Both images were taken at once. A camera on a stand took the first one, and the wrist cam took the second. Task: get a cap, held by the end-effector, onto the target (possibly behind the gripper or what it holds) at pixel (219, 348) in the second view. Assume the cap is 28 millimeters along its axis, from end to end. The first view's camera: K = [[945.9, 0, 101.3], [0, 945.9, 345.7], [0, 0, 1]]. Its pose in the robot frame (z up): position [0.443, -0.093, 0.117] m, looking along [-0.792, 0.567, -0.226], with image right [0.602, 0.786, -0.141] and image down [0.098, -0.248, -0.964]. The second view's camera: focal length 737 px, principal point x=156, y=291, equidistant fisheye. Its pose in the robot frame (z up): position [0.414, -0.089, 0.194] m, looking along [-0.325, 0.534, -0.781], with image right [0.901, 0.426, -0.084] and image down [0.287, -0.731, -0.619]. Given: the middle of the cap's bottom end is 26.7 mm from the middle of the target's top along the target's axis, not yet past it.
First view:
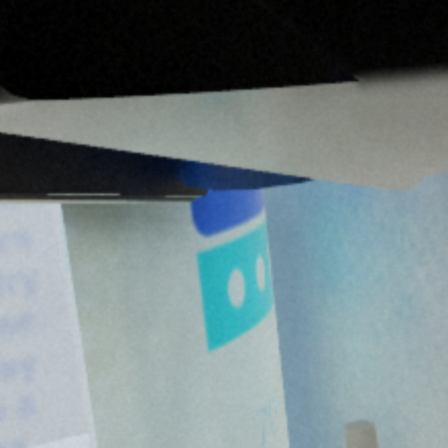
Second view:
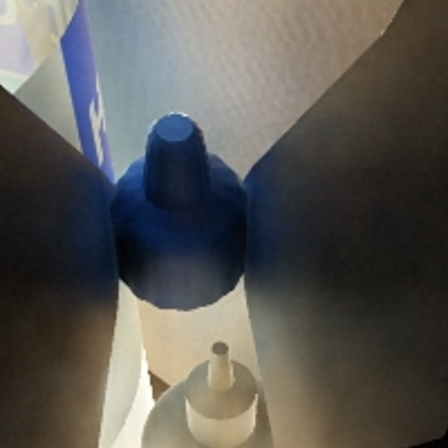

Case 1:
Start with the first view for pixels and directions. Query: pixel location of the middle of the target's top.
x=359, y=425
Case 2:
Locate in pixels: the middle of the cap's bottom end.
x=280, y=158
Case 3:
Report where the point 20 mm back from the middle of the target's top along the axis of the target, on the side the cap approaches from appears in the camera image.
x=342, y=224
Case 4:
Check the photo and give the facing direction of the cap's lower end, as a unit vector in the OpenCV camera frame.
[0.19, 0.90, 0.38]
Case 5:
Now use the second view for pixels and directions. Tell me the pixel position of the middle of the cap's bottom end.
x=181, y=251
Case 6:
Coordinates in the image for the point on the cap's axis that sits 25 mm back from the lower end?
x=175, y=143
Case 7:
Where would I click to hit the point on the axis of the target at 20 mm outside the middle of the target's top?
x=217, y=276
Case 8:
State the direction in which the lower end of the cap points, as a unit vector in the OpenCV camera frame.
[0.06, 0.48, 0.88]
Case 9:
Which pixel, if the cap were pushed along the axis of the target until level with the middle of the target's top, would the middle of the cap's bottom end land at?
x=190, y=351
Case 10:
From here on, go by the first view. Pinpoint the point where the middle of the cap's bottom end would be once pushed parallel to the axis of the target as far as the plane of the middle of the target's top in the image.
x=306, y=424
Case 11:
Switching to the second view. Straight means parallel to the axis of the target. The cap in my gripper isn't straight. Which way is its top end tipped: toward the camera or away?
Toward the camera.
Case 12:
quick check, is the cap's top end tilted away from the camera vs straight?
no
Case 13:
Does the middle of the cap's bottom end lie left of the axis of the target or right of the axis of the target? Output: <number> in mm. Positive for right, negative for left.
-5.3
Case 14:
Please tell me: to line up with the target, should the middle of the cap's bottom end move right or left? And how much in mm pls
right, 5.3 mm
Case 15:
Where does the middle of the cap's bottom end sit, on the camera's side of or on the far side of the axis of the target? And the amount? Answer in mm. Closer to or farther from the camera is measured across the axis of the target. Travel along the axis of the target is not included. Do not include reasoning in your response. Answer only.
camera's side, 0.2 mm
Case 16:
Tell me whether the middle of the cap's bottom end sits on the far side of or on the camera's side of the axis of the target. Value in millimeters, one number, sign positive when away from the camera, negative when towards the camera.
-0.2
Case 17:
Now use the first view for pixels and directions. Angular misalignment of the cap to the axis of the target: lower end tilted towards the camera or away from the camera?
away
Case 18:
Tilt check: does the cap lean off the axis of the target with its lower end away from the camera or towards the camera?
away
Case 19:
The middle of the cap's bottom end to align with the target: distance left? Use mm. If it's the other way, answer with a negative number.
-5.2
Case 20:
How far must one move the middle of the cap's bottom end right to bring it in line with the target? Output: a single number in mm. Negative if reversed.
5.2
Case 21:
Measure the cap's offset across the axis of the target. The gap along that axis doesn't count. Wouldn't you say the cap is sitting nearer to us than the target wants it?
No
